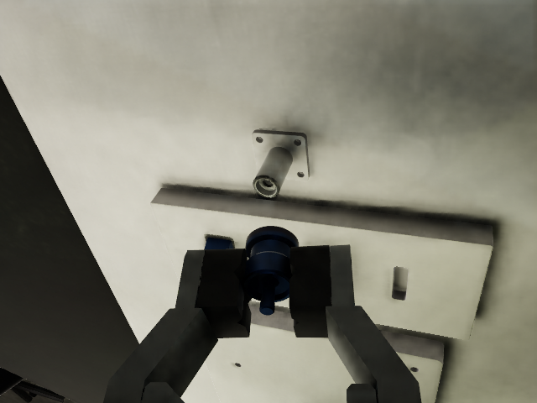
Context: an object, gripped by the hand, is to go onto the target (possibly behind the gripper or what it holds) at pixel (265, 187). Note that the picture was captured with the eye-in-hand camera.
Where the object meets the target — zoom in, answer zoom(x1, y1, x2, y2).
zoom(150, 140, 360, 350)
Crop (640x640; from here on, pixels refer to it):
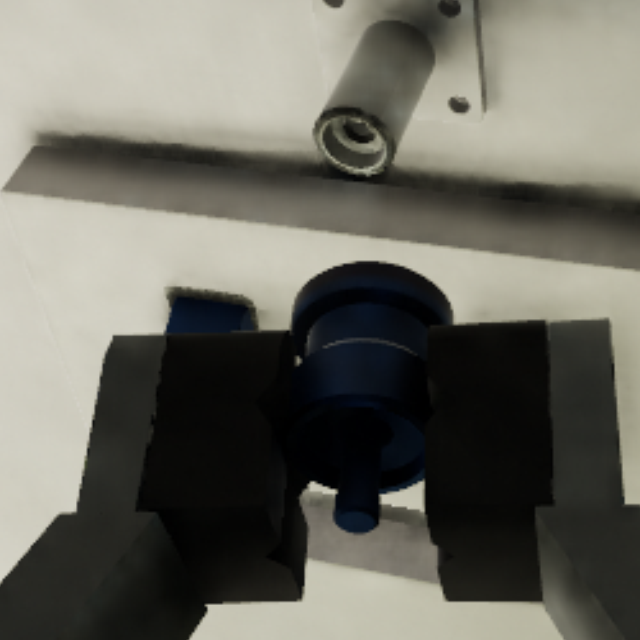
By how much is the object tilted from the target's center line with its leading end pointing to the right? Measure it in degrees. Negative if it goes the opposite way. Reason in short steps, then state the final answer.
Leading end at (373, 314)
20 mm back along its center line: (357, 503)
If it were straight, that would be at (298, 494)
The difference has a component of 57.0 px to the right
At about 12.77 px/mm, that's 57.0 / 12.77 = 4.5 mm
Its back end leans asin(4.5 / 20) = 13° that way, so its leading end points to the left
=> -13
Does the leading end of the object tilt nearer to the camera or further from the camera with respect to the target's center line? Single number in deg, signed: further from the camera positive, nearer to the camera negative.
4
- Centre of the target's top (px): (352, 144)
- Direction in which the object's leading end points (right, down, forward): [0.07, -0.67, 0.74]
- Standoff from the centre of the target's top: 18.5 mm
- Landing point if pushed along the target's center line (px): (429, 179)
